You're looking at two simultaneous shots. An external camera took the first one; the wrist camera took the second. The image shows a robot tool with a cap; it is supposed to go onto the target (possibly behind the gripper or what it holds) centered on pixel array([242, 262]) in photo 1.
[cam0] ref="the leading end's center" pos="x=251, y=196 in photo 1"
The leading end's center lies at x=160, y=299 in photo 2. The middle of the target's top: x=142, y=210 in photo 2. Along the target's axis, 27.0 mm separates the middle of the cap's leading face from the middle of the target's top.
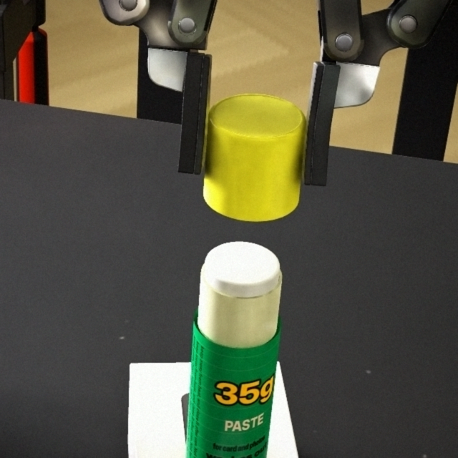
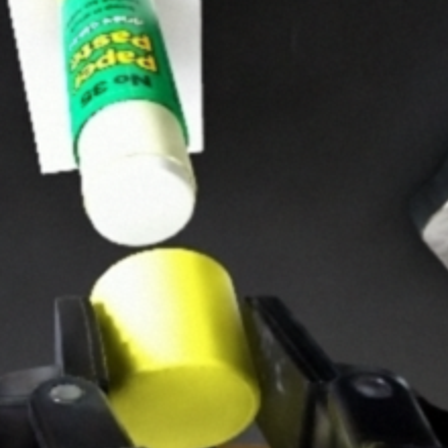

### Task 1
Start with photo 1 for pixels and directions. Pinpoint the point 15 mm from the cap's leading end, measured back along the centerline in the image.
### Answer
x=254, y=154
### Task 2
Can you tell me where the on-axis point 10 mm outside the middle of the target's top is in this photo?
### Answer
x=244, y=237
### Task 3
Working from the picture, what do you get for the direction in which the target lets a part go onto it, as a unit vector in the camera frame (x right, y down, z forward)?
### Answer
[-0.06, 0.82, 0.56]
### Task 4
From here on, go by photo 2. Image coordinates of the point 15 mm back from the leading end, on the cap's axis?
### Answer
x=170, y=354
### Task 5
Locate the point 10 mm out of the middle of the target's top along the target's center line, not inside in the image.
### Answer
x=147, y=239
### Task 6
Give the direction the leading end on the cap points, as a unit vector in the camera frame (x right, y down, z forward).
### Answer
[0.00, -0.69, 0.73]
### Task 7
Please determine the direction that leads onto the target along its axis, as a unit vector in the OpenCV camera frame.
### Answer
[-0.01, -0.70, 0.71]
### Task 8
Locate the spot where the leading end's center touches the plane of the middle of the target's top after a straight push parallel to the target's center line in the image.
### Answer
x=145, y=214
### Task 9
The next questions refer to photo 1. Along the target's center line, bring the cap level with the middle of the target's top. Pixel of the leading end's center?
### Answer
x=245, y=264
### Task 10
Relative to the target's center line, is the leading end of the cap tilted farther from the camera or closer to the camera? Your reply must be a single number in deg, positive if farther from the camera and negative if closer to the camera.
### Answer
-1
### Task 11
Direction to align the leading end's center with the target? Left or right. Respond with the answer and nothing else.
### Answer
left
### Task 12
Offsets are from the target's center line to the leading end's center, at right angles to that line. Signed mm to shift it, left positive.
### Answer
0.9 mm
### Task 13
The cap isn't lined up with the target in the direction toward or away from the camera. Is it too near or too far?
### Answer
Too near
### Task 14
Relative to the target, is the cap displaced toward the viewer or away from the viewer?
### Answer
Toward the viewer
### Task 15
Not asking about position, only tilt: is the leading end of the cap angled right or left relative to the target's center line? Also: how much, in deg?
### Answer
0°
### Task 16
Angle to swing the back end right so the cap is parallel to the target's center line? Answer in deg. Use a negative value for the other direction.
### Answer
0
